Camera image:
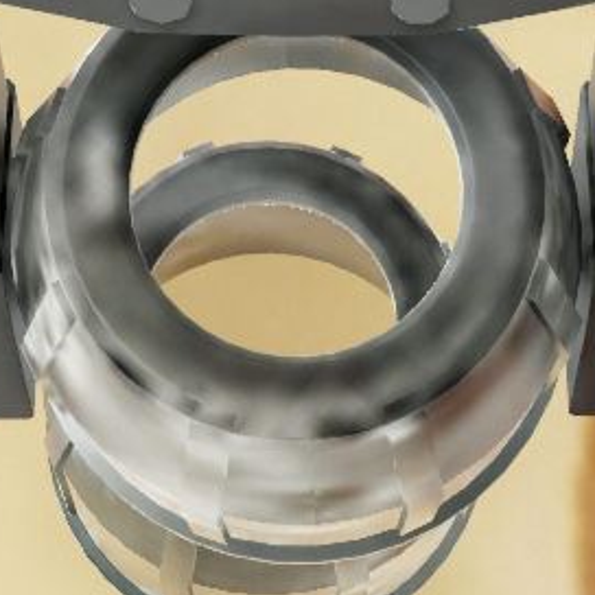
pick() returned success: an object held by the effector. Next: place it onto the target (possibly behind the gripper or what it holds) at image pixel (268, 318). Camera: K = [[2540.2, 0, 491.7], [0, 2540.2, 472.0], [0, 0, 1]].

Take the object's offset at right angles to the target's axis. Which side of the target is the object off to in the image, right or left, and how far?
Right, 2.8 mm

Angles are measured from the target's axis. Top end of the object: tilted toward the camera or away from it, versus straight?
Toward
